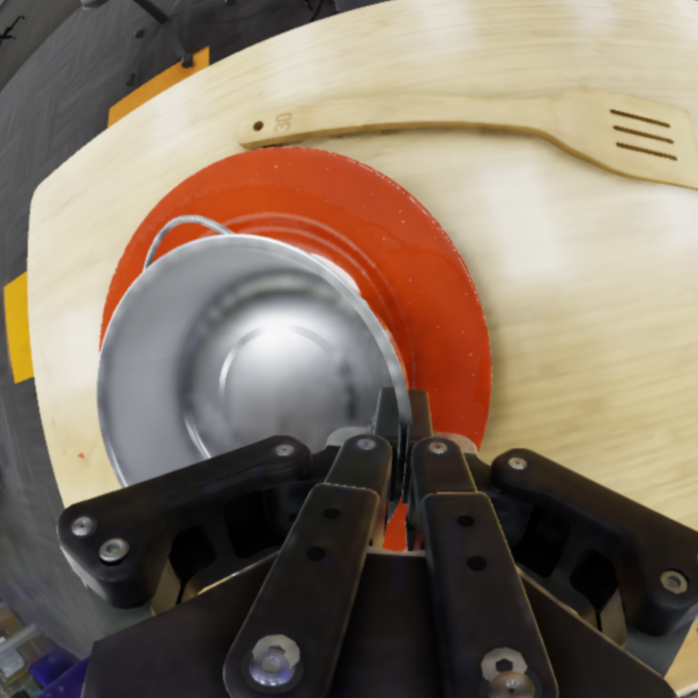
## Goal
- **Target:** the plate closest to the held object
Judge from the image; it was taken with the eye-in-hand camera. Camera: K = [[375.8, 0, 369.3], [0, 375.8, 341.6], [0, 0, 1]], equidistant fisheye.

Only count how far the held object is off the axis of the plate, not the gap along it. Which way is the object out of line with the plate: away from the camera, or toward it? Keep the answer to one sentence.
It is out of line toward the camera.
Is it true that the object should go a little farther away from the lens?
Yes
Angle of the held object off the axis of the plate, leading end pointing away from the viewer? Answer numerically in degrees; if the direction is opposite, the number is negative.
4
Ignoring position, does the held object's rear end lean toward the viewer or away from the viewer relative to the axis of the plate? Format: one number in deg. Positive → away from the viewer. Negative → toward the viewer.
-4
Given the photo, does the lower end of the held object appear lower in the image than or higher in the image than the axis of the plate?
Lower
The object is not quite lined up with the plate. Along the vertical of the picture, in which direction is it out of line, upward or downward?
Downward
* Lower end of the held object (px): [282, 397]
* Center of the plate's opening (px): [240, 374]
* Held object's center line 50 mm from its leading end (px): [226, 422]
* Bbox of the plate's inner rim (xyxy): [102, 152, 480, 574]
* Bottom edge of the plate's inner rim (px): [310, 575]
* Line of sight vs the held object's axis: 24°
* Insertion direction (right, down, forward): [0.22, -0.03, 0.98]
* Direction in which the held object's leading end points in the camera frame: [0.15, -0.03, 0.99]
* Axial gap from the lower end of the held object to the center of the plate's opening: 0.0227 m
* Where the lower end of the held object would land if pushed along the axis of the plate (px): [301, 389]
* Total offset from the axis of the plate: 0.0365 m
